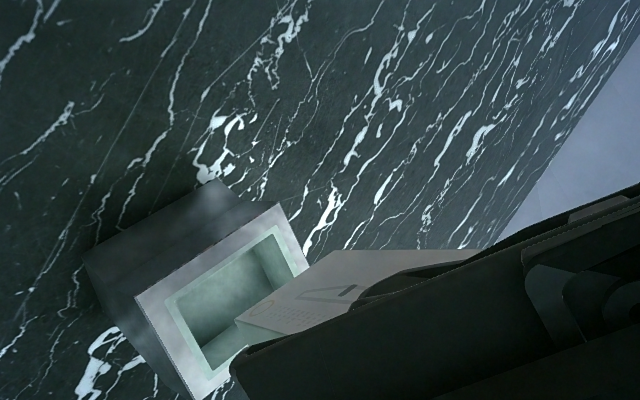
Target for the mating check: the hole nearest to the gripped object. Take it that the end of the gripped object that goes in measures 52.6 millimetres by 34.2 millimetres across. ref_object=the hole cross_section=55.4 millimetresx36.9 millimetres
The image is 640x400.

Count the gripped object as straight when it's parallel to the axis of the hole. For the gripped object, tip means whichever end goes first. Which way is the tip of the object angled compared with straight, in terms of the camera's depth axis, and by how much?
Away from the camera, 10°
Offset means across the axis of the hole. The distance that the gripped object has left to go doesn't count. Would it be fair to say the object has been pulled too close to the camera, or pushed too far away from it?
pushed
